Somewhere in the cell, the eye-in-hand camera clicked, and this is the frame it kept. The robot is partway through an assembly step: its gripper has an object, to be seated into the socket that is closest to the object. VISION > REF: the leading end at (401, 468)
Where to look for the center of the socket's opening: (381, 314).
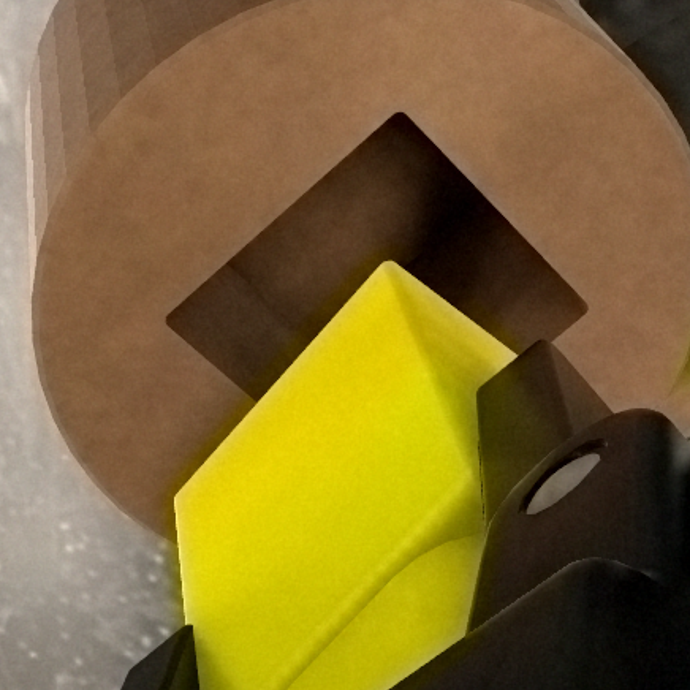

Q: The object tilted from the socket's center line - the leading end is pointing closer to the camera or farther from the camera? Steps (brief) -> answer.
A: Leading end at (401, 468)
20 mm back along its center line: (442, 588)
If it were straight, that would be at (451, 602)
The difference has a component of 15.8 px closer to the camera
At about 9.2 px/mm, that's 15.8 / 9.2 = 1.7 mm
Its rear end leans asin(1.7 / 20) = 5° that way, so its leading end points farther from the camera
Answer: Farther
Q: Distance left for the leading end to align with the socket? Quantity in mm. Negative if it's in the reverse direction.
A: -3.7
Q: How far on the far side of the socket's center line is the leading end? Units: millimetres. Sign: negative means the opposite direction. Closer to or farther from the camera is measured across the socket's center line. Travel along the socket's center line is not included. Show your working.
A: Leading end at (401, 468), socket at (381, 314)
Gap along the axis ≈ 19.4 mm
Pushed straight in, it lands at (362, 363)
Its miss has a component of 38.6 px farther from the camera
Scale that way ≈ 8.22 px/mm
Offset = 38.6 / 8.22 = 4.7 mm
Answer: 4.7
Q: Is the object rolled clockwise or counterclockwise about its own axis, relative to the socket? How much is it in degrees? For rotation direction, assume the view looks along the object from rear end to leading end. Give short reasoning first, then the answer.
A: Across its leading end, its midline runs from (296, 580) to (511, 349)
Matched to the socket, that would run from (281, 569) to (526, 362)
So it's rolled about 7° counterclockwise
Answer: Counterclockwise, 7°
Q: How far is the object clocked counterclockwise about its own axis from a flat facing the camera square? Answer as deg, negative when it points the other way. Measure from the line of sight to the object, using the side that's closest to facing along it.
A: 32
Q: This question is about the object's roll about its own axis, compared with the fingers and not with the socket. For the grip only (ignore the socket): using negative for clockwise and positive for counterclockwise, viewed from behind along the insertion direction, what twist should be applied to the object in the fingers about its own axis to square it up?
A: -9°
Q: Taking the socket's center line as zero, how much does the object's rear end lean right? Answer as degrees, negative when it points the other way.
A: -1
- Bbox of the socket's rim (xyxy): [161, 108, 592, 495]
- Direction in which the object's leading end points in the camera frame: [-0.13, -0.42, 0.90]
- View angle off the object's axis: 32°
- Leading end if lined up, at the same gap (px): (423, 415)
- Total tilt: 5°
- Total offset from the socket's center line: 6.0 mm
